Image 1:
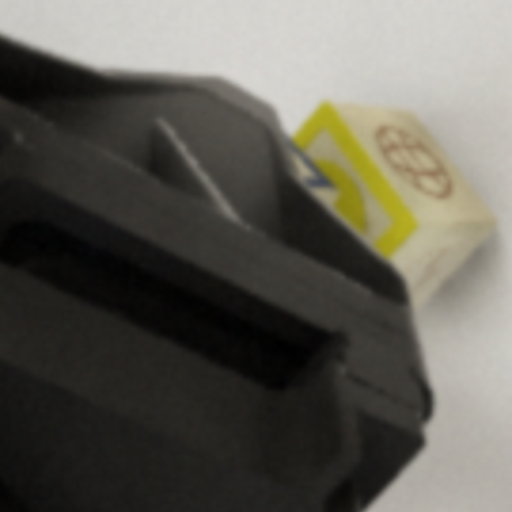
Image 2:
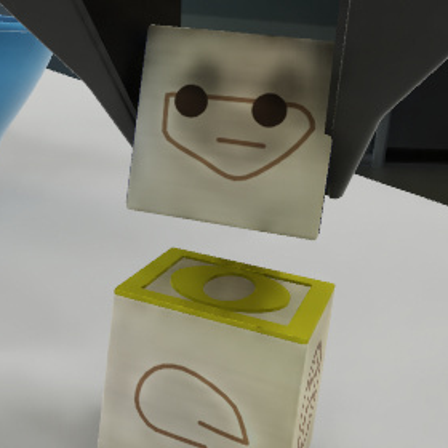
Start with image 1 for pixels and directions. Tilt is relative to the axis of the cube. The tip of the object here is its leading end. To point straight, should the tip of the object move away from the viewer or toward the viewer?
away
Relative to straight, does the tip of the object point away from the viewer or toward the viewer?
toward
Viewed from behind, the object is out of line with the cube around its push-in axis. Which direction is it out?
Counterclockwise
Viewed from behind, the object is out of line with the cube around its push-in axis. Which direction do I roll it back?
Clockwise
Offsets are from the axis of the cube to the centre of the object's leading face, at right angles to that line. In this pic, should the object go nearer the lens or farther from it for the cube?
Nearer
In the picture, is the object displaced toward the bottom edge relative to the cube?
No
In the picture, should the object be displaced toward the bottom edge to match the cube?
Yes
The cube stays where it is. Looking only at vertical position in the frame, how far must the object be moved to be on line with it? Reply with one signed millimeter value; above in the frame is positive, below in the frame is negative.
-1.9 mm
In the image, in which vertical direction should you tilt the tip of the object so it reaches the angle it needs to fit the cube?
Up
